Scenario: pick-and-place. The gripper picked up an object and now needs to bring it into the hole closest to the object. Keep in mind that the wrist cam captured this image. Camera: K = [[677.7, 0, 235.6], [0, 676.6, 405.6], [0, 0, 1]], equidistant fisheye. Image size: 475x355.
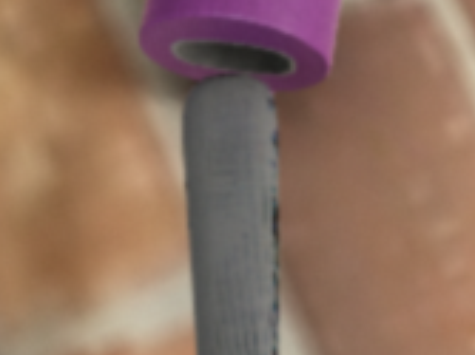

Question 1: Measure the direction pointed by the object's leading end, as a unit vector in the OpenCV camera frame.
[-0.03, -1.00, 0.00]
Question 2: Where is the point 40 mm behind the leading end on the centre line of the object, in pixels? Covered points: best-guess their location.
(236, 319)
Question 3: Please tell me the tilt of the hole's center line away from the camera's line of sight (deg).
68°
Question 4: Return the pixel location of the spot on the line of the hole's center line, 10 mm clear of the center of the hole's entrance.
(222, 113)
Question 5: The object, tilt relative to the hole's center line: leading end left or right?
Left
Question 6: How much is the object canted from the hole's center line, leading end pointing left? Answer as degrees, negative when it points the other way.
11
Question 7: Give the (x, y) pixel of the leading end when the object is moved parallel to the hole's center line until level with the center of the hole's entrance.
(232, 56)
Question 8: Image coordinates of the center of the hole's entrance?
(233, 57)
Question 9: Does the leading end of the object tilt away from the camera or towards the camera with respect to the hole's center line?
Away
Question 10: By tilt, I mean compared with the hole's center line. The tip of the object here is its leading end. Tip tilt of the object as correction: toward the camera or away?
As correction, the tip should be tilted 8° toward the camera.
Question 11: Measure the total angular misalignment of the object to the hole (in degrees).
14°
